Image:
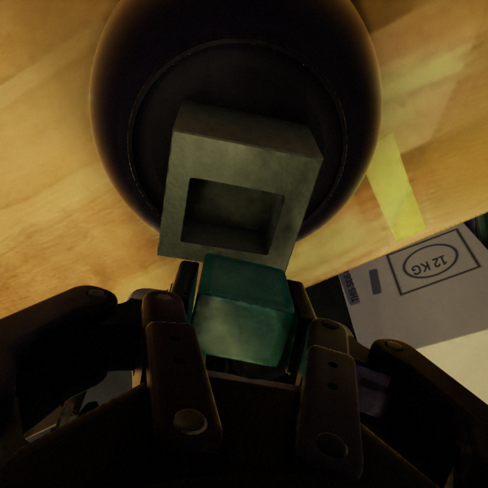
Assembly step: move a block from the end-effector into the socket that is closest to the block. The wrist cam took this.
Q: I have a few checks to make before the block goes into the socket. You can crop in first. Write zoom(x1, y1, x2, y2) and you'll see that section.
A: zoom(70, 120, 350, 400)
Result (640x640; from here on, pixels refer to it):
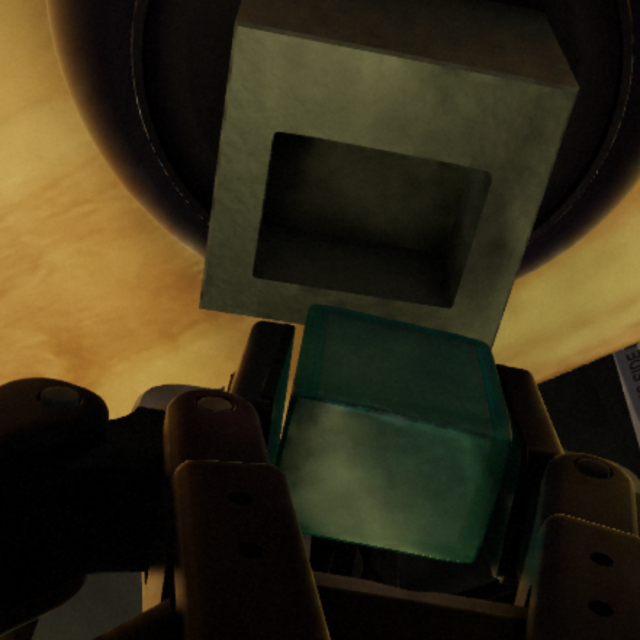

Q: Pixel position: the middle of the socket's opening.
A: x=368, y=225

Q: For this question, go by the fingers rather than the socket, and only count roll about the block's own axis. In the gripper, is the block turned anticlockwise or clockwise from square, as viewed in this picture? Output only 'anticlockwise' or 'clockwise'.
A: clockwise

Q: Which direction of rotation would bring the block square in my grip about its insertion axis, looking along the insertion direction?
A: Counterclockwise

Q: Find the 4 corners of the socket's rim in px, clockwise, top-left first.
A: x=273, y=129, x=494, y=170, x=452, y=309, x=250, y=277

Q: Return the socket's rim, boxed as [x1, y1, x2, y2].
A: [250, 129, 494, 309]

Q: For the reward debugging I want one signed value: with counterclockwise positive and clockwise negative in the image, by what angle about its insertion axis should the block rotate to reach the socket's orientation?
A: 2°

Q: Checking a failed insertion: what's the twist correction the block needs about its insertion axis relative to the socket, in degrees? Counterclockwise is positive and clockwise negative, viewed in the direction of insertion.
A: 2°

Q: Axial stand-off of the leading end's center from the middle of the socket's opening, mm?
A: 16.4 mm

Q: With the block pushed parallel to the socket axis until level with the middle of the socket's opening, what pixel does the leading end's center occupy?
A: x=383, y=328

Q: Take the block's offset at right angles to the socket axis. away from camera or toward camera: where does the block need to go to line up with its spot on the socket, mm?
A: toward camera, 23.3 mm

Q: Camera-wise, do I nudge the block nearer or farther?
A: nearer

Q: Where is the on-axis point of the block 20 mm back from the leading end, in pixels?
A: x=387, y=435

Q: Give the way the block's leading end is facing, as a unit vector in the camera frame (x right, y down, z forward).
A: [-0.02, -0.34, 0.94]

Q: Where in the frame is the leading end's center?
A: x=385, y=381

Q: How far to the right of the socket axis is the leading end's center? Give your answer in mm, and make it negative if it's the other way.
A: 2.4

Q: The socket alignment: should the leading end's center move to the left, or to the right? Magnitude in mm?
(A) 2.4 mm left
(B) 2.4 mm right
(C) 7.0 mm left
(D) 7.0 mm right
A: A

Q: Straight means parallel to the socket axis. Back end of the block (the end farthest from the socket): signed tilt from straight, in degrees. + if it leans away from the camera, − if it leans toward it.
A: -14°

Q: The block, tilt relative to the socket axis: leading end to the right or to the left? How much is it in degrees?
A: 0 deg
